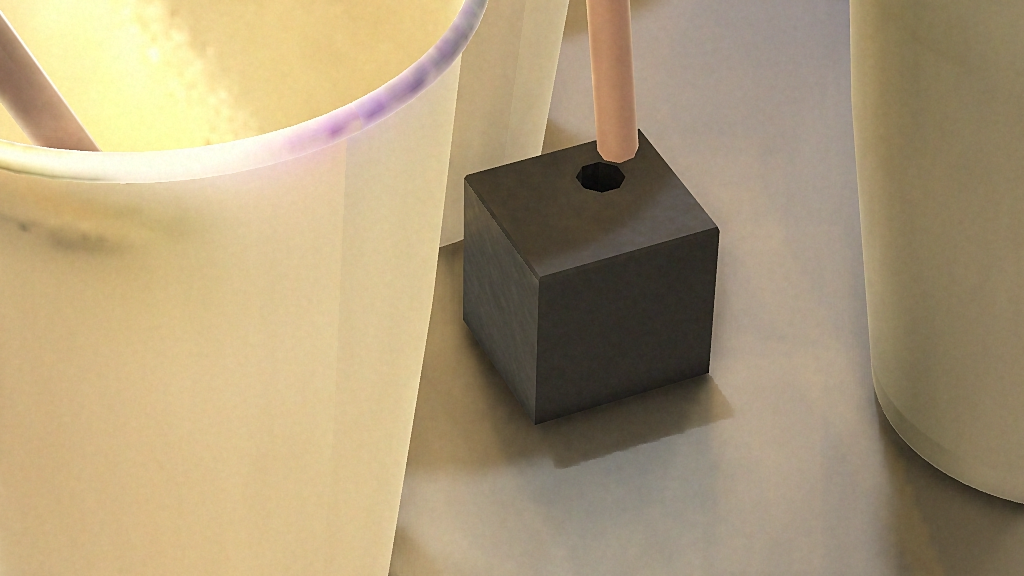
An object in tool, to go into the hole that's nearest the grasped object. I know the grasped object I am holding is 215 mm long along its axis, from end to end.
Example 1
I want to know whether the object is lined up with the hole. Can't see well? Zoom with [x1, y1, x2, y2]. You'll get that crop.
[440, 0, 780, 340]
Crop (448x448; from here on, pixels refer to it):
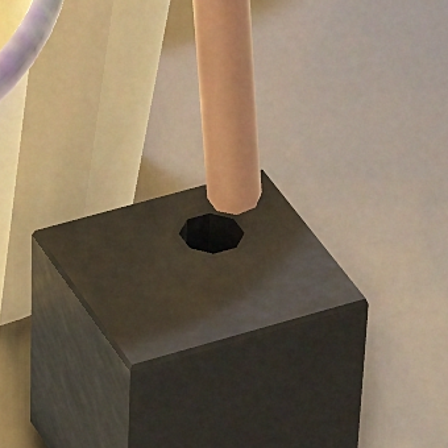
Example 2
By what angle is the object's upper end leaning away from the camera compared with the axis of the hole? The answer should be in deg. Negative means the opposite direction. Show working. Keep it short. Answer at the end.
Bottom at (234, 197)
20 mm back along its center line: (225, 59)
If it were straight, that would be at (242, 42)
The difference has a component of 15.6 px closer to the camera
At about 5.7 px/mm, that's 15.6 / 5.7 = 2.7 mm
Its upper end leans asin(2.7 / 20) = 8° that way, so its bottom points farther from the camera
Answer: -8
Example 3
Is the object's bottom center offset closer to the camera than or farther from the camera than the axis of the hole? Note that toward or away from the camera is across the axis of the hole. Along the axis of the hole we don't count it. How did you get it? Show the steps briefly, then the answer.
Bottom at (234, 197), hole at (211, 233)
Gap along the axis ≈ 10.0 mm
Pushed straight in, it lands at (231, 271)
Its miss has a component of 36.7 px closer to the camera
Scale that way ≈ 5.75 px/mm
Offset = 36.7 / 5.75 = 6.4 mm
Answer: closer
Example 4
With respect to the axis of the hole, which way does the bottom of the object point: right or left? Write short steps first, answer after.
Bottom at (234, 197)
20 mm back along its center line: (225, 59)
If it were straight, that would be at (242, 42)
The difference has a component of 15.9 px left
At about 9.77 px/mm, that's 15.9 / 9.77 = 1.6 mm
Its upper end leans asin(1.6 / 20) = 5° that way, so its bottom points right
Answer: right
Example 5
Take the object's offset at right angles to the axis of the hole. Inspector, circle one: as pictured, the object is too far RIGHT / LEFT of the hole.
Right
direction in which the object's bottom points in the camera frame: [0.07, 0.67, 0.74]
